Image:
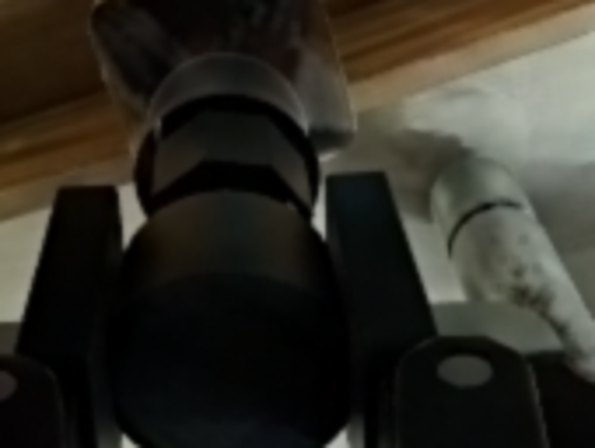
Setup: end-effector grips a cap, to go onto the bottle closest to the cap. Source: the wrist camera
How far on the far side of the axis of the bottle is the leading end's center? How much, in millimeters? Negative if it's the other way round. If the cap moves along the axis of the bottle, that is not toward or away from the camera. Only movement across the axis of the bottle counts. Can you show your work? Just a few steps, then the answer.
Leading end at (228, 286), bottle at (228, 234)
Gap along the axis ≈ 9.7 mm
Pushed straight on, it lands at (227, 245)
Its miss has a component of 10.8 px farther from the camera
Scale that way ≈ 6.89 px/mm
Offset = 10.8 / 6.89 = 1.6 mm
Final answer: 1.6
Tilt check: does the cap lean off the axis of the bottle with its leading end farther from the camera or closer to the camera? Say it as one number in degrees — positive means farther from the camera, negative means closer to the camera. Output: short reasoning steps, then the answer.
Leading end at (228, 286)
20 mm back along its center line: (230, 387)
If it were straight, that would be at (231, 386)
The difference has a component of 0.9 px farther from the camera
At about 7.63 px/mm, that's 0.9 / 7.63 = 0.1 mm
Its tail end leans asin(0.1 / 20) = 0° that way
Final answer: 0
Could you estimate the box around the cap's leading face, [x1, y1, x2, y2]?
[118, 189, 338, 373]
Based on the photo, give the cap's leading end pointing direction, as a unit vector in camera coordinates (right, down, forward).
[-0.09, -0.27, 0.96]
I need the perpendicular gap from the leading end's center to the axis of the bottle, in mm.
1.6 mm
